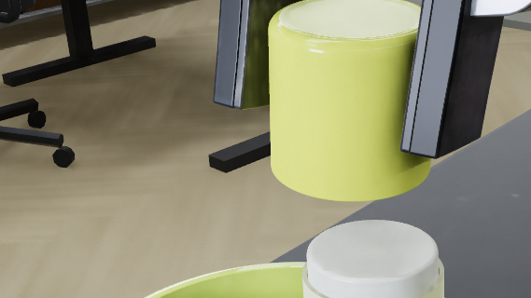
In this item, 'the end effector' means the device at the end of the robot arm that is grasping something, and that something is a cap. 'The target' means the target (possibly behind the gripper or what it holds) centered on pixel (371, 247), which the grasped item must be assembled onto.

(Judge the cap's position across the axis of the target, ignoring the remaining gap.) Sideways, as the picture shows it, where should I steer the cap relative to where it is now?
Further right
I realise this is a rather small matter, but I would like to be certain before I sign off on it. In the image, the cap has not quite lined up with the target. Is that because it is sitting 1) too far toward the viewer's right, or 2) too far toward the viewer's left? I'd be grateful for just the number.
2
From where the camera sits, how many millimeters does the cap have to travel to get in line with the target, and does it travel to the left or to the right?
3.6 mm, to the right
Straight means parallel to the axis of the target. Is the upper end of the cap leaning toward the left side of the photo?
No
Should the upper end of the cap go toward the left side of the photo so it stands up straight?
Yes
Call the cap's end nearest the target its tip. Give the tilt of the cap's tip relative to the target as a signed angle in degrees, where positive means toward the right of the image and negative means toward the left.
-2.9°
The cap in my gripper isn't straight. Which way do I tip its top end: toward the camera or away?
Away from the camera.
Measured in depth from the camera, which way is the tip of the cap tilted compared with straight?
Away from the camera
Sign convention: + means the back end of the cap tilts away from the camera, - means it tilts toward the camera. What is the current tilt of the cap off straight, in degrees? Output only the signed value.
-3.5
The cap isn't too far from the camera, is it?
Yes, it is.
